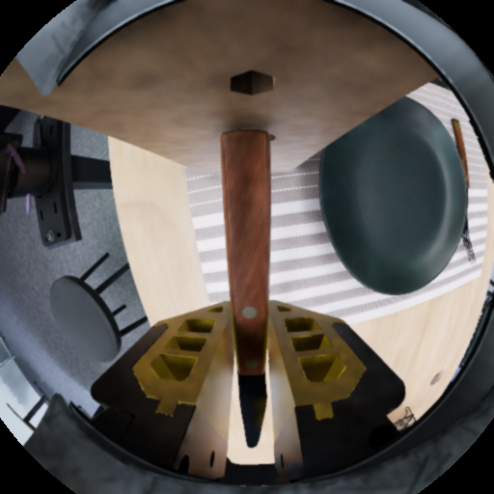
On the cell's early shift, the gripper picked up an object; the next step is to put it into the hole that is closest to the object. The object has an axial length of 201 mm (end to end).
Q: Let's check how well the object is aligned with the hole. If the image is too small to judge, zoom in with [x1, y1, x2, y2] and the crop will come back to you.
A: [130, 110, 350, 330]
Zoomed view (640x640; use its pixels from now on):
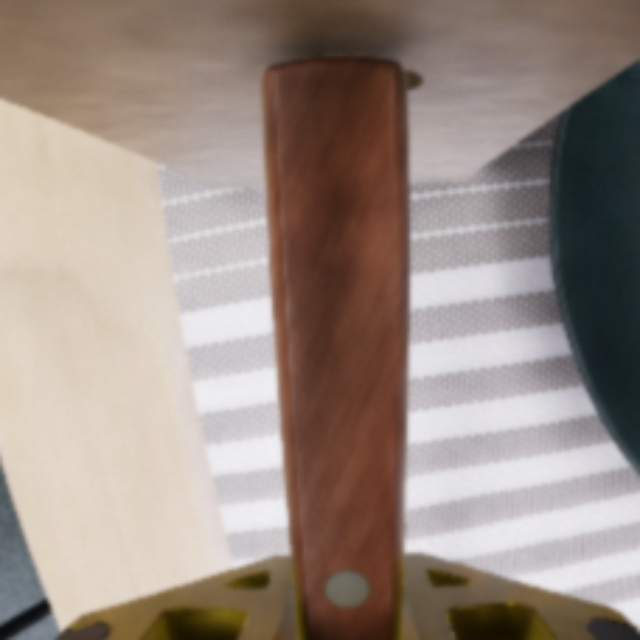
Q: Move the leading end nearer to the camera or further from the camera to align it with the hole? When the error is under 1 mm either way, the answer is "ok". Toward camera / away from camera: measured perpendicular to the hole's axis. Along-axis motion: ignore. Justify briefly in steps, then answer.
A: Leading end at (333, 58), hole at (357, 82)
Gap along the axis ≈ 0.6 mm
Pushed straight in, it lands at (333, 53)
Its miss has a component of 29.4 px nearer to the camera
Scale that way ≈ 2.37 px/mm
Offset = 29.4 / 2.37 = 12.4 mm
Answer: further
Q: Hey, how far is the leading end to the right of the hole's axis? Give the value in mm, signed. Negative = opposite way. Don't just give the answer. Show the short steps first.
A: Leading end at (333, 58), hole at (357, 82)
Gap along the axis ≈ 0.6 mm
Pushed straight in, it lands at (333, 53)
Its miss has a component of 22.6 px to the left
Scale that way ≈ 8.09 px/mm
Offset = 22.6 / 8.09 = 2.8 mm
Answer: -2.8
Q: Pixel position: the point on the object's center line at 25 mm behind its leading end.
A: (339, 271)
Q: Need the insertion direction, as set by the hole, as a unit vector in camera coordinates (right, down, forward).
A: [-0.03, -0.97, -0.23]
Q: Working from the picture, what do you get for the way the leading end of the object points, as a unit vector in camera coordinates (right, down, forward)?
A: [-0.03, -0.97, -0.23]
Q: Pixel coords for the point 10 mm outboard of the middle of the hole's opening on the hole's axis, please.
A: (359, 153)
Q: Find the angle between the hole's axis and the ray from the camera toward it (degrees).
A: 73
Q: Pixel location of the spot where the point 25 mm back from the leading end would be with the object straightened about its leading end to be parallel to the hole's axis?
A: (339, 271)
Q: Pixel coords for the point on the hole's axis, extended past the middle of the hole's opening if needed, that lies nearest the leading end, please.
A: (357, 86)
